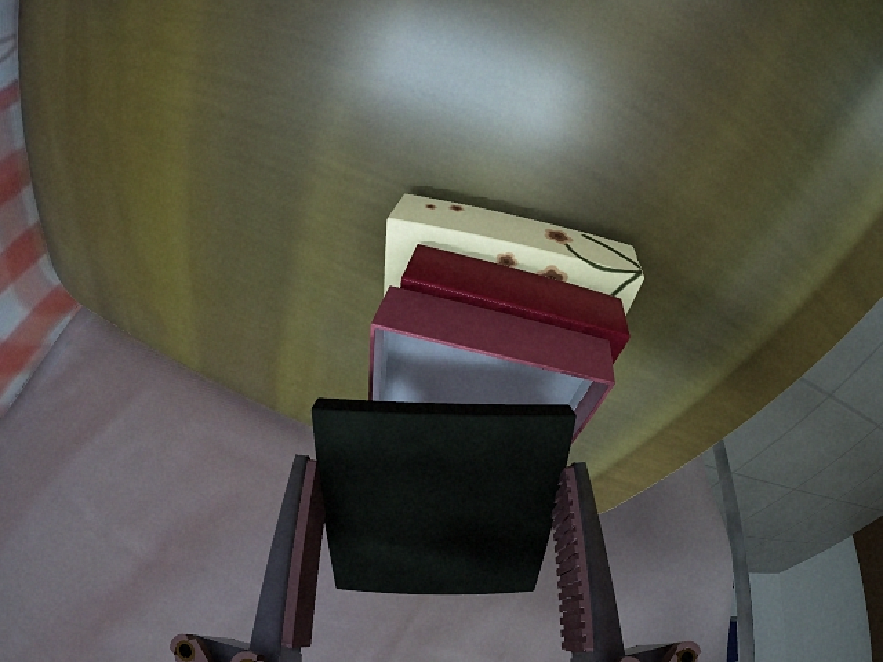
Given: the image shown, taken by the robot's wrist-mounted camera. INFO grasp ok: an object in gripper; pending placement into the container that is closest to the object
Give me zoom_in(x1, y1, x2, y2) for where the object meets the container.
zoom_in(230, 202, 690, 662)
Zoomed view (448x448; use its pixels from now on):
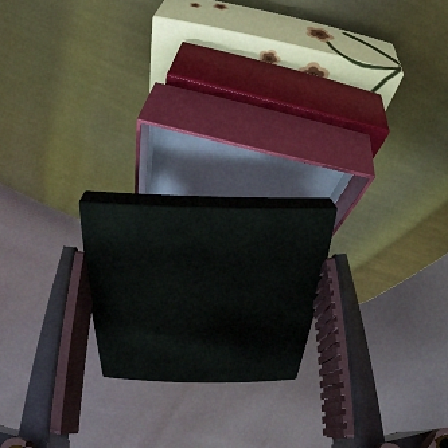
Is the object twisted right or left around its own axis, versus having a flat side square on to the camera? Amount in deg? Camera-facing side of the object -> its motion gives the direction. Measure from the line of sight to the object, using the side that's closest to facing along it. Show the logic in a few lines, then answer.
Across its leading end, its midline runs from (94, 291) to (310, 295)
Square to the camera, that would run from (95, 296) to (311, 289)
So it's rolled about 4° right
Answer: right, 4°
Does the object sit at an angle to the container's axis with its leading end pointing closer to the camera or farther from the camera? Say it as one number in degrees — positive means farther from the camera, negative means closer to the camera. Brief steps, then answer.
If it were straight, the object would be seen about 67° from end-on
It's seen about 40° from end-on
Its tail end leans 67 - 40 = 27° closer to the camera, so its leading end points farther from the camera
Answer: 27
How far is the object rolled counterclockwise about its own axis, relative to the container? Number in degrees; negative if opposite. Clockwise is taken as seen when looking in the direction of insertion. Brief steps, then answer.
Across its leading end, its midline runs from (94, 291) to (310, 295)
Matched to the container, that would run from (94, 278) to (307, 306)
So it's rolled about 9° counterclockwise
Answer: 9
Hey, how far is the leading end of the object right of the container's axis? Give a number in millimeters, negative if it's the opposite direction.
-5.0
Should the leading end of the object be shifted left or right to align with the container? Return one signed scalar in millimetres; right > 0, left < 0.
5.0
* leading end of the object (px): (203, 297)
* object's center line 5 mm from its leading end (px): (204, 306)
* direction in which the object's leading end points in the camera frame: [-0.02, -0.27, 0.96]
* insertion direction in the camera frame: [0.19, -0.66, 0.73]
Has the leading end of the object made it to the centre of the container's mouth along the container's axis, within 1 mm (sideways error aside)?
no
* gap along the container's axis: 34.7 mm
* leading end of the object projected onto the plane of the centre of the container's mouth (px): (220, 218)
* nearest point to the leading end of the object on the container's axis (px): (218, 299)
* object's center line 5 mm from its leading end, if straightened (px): (201, 309)
